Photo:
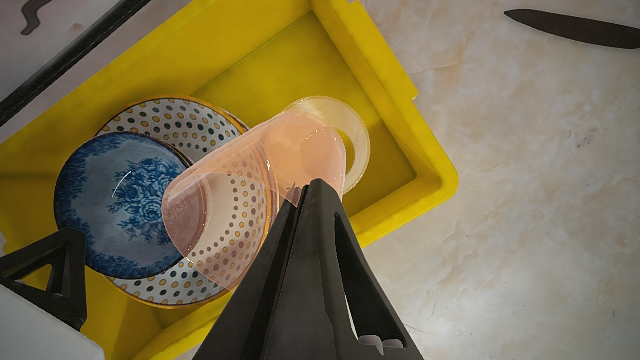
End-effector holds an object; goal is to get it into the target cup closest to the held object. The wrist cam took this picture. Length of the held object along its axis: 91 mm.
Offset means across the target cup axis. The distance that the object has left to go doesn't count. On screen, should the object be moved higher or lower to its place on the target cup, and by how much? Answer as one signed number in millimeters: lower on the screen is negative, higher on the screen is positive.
+4.8 mm

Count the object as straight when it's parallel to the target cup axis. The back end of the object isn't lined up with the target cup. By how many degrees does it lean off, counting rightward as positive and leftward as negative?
-9°

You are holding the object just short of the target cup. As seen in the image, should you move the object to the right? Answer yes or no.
Yes

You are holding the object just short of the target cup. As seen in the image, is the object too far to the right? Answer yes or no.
No

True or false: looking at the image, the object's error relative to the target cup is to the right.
False

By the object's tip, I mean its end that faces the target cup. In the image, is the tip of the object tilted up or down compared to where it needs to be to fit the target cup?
up
